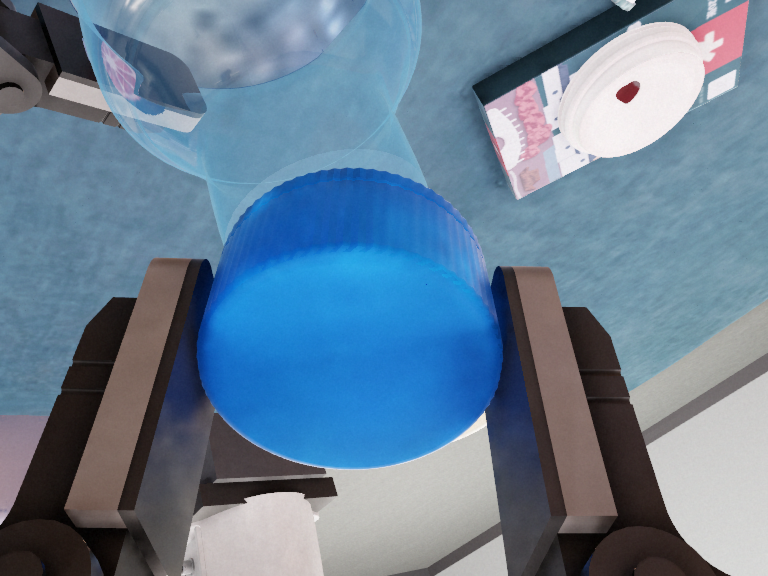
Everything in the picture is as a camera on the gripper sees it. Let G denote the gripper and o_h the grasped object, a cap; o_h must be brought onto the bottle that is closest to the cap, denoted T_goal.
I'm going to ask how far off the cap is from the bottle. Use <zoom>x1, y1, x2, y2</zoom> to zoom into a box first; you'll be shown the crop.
<zoom>170, 60, 620, 510</zoom>
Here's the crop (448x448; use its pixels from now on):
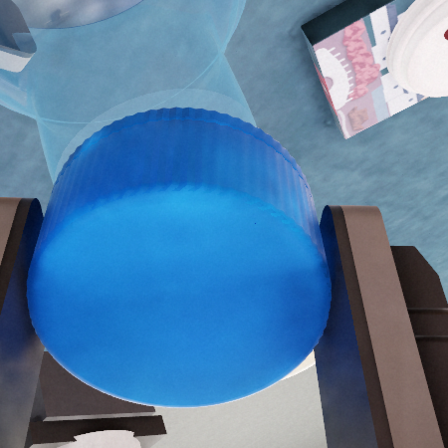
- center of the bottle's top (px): (160, 168)
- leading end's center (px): (182, 224)
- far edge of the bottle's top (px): (180, 223)
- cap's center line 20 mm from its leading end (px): (179, 316)
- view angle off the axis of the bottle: 52°
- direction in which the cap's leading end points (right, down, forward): [-0.02, -0.60, 0.80]
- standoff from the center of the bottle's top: 10 mm
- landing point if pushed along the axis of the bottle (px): (165, 176)
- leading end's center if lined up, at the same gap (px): (178, 217)
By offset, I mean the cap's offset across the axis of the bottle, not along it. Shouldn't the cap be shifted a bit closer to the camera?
Yes
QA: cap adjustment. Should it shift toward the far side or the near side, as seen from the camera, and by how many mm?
Near side, 2 mm
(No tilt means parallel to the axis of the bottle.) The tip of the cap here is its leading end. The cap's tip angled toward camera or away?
away
